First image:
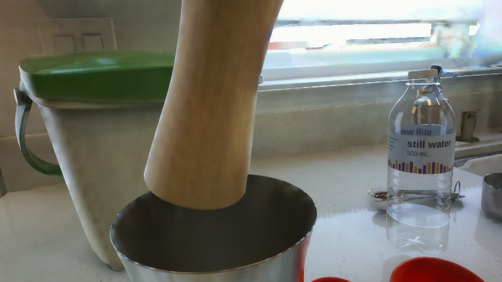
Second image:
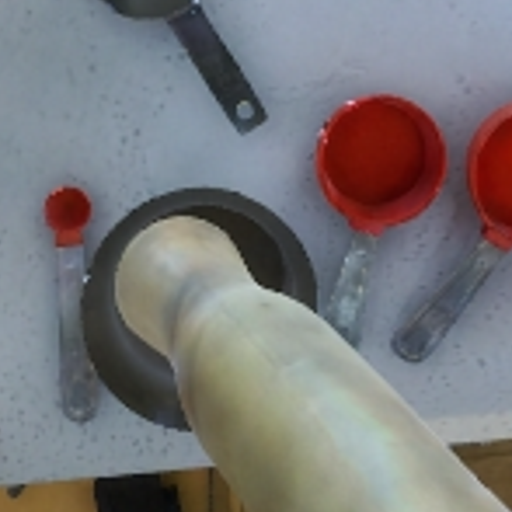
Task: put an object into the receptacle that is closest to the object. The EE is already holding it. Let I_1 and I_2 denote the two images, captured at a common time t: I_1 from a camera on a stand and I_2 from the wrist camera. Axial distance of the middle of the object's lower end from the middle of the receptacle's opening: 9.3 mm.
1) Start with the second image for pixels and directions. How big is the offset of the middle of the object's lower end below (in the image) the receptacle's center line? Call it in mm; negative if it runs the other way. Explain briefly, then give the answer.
Leading end at [178, 280], receptacle at [200, 307]
Gap along the axis ≈ 9.3 mm
Pushed straight in, it lands at [180, 278]
Its miss has a component of 29.3 px toward the top of the picture
Scale that way ≈ 3.05 px/mm
Offset = 29.3 / 3.05 = 9.6 mm
Answer: -9.6
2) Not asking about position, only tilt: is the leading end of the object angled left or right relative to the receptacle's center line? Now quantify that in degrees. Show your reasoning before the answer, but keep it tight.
Leading end at [178, 280]
50 mm back along its center line: [215, 324]
If it were straight, that would be at [171, 294]
The difference has a component of 44.9 px right
At about 3.66 px/mm, that's 44.9 / 3.66 = 12.3 mm
Its back end leans asin(12.3 / 50) = 14° that way, so its leading end points left
Answer: Left, 14°
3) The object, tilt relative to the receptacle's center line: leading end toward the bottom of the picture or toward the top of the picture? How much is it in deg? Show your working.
Leading end at [178, 280]
50 mm back along its center line: [215, 324]
If it were straight, that would be at [171, 294]
The difference has a component of 31.2 px toward the bottom of the picture
At about 3.75 px/mm, that's 31.2 / 3.75 = 8.3 mm
Its back end leans asin(8.3 / 50) = 10° that way, so its leading end points toward the top of the picture
Answer: Up, 10°
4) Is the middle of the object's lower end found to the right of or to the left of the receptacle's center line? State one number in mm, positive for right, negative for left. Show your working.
Leading end at [178, 280], receptacle at [200, 307]
Gap along the axis ≈ 9.3 mm
Pushed straight in, it lands at [180, 278]
Its miss has a component of 21.3 px left
Scale that way ≈ 2.98 px/mm
Offset = 21.3 / 2.98 = 7.1 mm
Answer: -7.1
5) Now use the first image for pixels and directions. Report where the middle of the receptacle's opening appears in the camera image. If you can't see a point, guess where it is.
[216, 210]
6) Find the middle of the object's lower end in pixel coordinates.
[196, 182]
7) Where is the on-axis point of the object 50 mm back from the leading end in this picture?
[218, 65]
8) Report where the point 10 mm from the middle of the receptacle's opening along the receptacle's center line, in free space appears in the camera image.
[214, 187]
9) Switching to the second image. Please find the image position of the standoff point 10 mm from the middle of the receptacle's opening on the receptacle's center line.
[200, 310]
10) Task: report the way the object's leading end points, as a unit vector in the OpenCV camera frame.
[-0.29, -0.02, 0.96]
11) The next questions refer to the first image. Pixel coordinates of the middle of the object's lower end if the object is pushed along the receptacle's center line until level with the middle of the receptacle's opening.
[197, 202]
